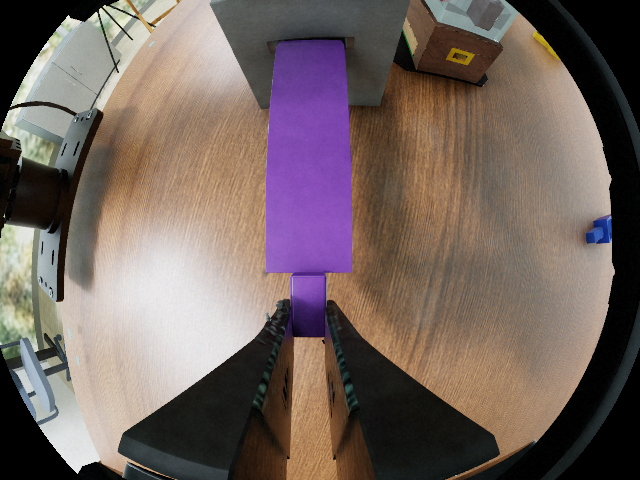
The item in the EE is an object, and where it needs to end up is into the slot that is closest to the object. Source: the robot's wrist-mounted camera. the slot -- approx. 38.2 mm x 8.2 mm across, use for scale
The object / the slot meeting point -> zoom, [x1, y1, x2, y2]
[170, 0, 460, 290]
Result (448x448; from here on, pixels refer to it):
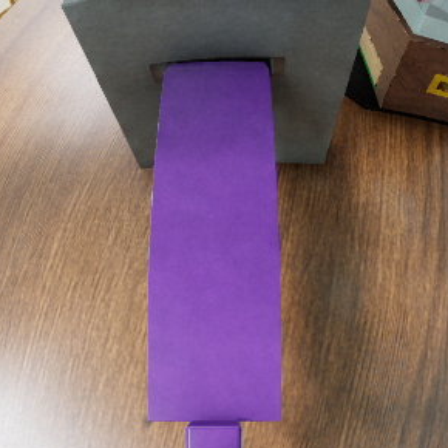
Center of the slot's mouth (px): (217, 67)
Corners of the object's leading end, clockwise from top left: (168, 63), (265, 61), (265, 66), (169, 67)
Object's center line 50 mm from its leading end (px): (214, 180)
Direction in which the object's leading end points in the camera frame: [0.00, -1.00, -0.02]
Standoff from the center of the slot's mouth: 1.7 mm
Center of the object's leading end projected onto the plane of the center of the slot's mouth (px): (217, 60)
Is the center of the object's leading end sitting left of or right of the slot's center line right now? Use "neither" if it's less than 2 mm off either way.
neither
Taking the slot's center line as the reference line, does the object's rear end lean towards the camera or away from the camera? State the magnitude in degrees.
Away, 5°
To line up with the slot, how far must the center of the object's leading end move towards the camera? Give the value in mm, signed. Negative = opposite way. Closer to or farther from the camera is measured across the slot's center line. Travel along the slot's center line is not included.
-3.6
